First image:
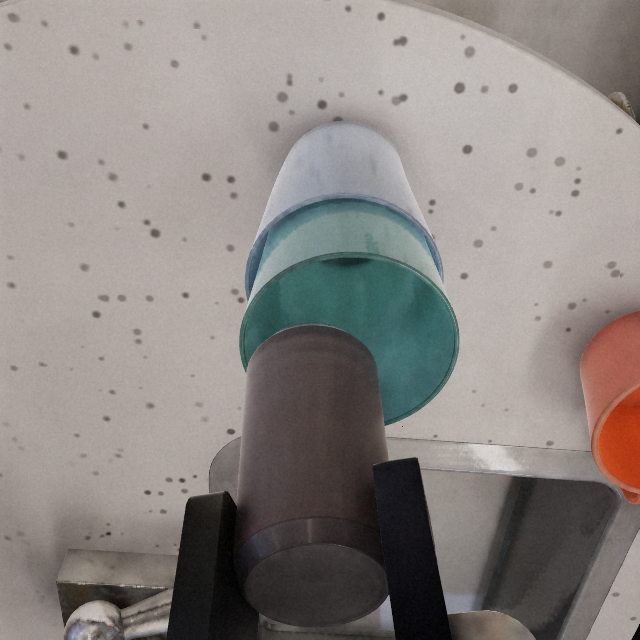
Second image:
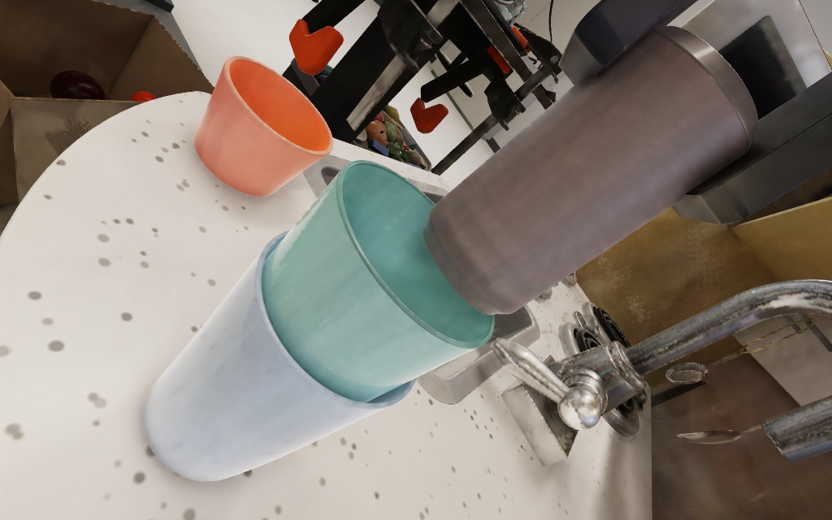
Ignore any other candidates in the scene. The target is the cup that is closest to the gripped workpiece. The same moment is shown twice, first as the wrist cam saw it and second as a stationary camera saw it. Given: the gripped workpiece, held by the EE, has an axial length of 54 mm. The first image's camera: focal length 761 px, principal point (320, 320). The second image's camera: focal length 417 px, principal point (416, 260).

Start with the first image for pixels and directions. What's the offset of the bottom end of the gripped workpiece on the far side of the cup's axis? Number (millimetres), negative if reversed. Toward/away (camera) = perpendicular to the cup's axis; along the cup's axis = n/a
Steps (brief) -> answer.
The first image: leading end at (311, 365), cup at (348, 348)
The second image: leading end at (460, 268), cup at (424, 247)
Let g be the gap along the axis, d the offset away from the first image's camera, and s the offset to the right in the first image
s ≈ -8.0 mm
In the first image it looks 3.4 mm out along the axis: 0.59 g + 0.8 d + 0.03 s = 3.4
In the second image it looks 3.4 mm out along the axis: 0.92 g + 0.38 d + 0.08 s = 3.4
Solving: g = 3.6 mm, d = 1.9 mm
So: 1.9
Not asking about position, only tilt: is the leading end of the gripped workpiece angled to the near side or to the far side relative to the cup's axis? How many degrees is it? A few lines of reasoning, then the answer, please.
Leading end at (311, 365)
50 mm back along its center line: (316, 567)
If it were straight, that would be at (305, 554)
The difference has a component of 13.7 px to the far side
At about 3.99 px/mm, that's 13.7 / 3.99 = 3.4 mm
Its rear end leans asin(3.4 / 50) = 4° that way, so its leading end points to the near side
So: Near side, 4°
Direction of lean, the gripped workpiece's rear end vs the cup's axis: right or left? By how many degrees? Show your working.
Leading end at (311, 365)
50 mm back along its center line: (316, 567)
If it were straight, that would be at (305, 554)
The difference has a component of 11.1 px right
At about 6.15 px/mm, that's 11.1 / 6.15 = 1.8 mm
Its rear end leans asin(1.8 / 50) = 2° that way, so its leading end points left
So: Right, 2°
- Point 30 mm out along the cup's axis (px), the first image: (351, 444)
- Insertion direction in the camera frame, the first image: [0.01, -0.56, 0.83]
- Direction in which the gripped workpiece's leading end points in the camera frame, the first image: [-0.02, -0.62, 0.79]
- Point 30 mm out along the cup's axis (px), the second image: (540, 157)
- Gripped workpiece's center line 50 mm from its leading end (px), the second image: (681, 99)
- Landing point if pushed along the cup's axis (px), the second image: (447, 277)
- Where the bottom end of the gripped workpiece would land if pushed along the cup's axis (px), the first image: (312, 355)
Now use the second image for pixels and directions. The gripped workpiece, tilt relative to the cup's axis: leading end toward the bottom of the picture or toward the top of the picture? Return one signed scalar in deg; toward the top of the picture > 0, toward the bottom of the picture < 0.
-1
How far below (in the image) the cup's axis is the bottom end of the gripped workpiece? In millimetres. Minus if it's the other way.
8.2
